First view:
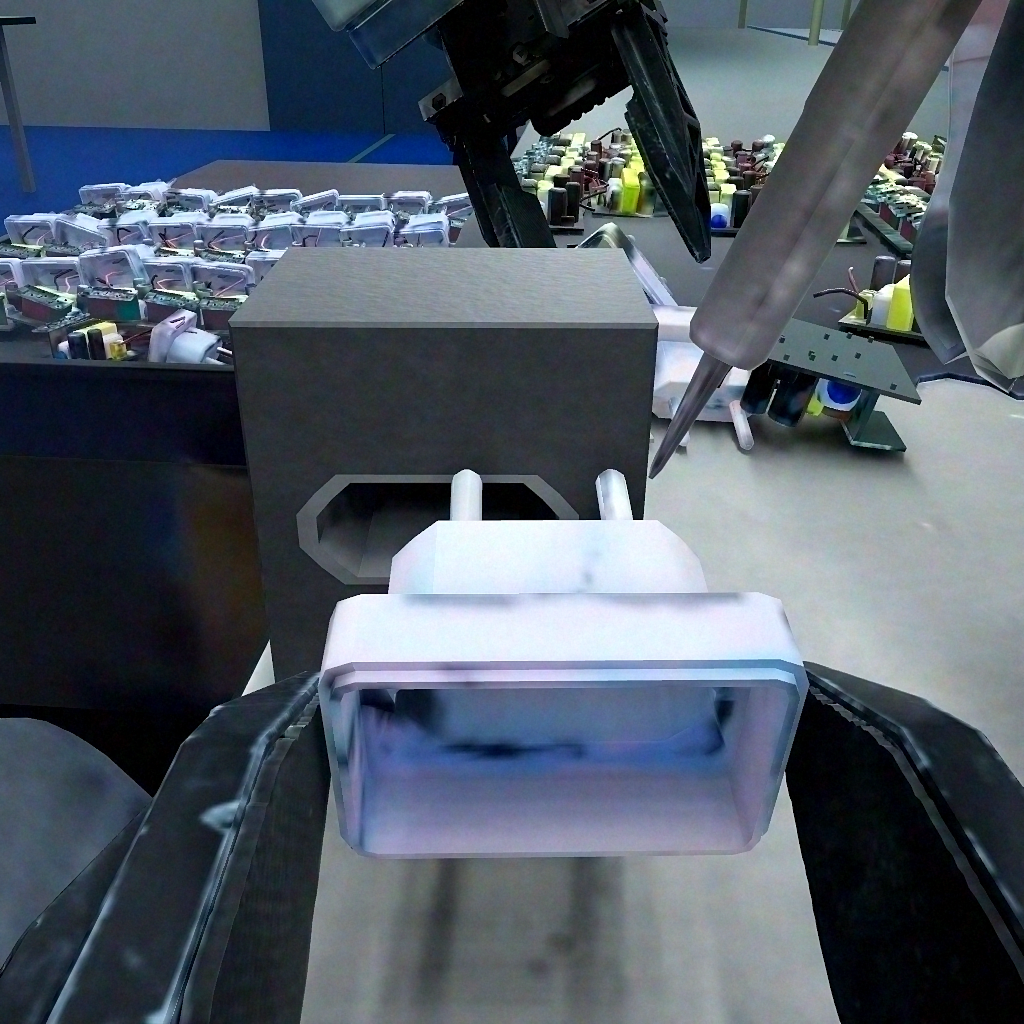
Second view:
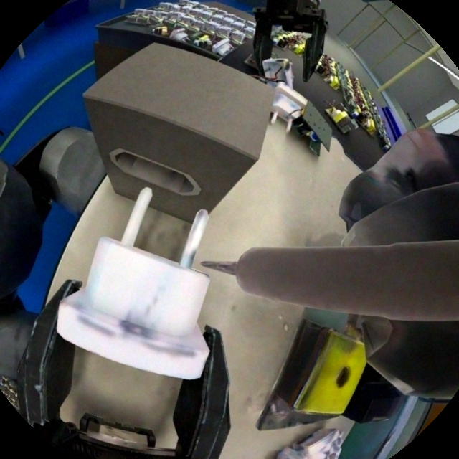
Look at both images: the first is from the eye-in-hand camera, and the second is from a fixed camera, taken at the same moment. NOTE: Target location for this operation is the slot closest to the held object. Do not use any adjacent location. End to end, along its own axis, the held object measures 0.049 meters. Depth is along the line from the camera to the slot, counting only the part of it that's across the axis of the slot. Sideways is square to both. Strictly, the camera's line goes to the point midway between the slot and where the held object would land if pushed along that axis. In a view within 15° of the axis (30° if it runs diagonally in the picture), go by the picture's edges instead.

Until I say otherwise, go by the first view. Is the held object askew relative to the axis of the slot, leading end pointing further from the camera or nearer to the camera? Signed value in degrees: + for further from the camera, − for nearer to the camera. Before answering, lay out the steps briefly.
Leading end at (538, 475)
30 mm back along its center line: (550, 635)
If it were straight, that would be at (548, 598)
The difference has a component of 39.1 px further from the camera
At about 7.83 px/mm, that's 39.1 / 7.83 = 5.0 mm
Its back end leans asin(5.0 / 30) = 10° that way, so its leading end points nearer to the camera
=> -10
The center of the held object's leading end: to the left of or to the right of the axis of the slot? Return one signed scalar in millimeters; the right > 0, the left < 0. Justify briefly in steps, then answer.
Leading end at (538, 475), slot at (438, 531)
Gap along the axis ≈ 13.6 mm
Pushed straight in, it lands at (535, 434)
Its miss has a component of 93.8 px to the right
Scale that way ≈ 6.74 px/mm
Offset = 93.8 / 6.74 = 13.9 mm
=> 13.9
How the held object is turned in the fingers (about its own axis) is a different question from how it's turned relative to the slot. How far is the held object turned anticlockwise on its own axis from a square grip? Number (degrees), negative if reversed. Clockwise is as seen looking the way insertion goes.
2
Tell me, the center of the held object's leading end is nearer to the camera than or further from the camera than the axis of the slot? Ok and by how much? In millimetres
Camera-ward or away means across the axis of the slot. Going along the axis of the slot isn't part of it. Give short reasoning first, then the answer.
The first view: leading end at (538, 475), slot at (438, 531)
The second view: leading end at (176, 199), slot at (152, 173)
Let g be the gap along the axis, d the offset away from the first view's camera, and s the offset to the right in the first view
s ≈ 13.9 mm
In the first view it looks -8.8 mm out along the axis: 0.49 g + 0.87 d - 0.08 s = -8.8
In the second view it looks 3.6 mm out along the axis: 0.89 g + 0.44 d - 0.09 s = 3.6
Solving: g = 13.6 mm, d = -16.5 mm
=> nearer, 16.5 mm
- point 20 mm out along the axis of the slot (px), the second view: (131, 216)
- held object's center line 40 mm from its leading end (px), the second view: (136, 320)
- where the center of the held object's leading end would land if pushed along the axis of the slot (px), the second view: (191, 165)
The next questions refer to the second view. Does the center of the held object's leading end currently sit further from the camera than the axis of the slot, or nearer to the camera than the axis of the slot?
nearer
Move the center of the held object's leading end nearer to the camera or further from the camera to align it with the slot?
further
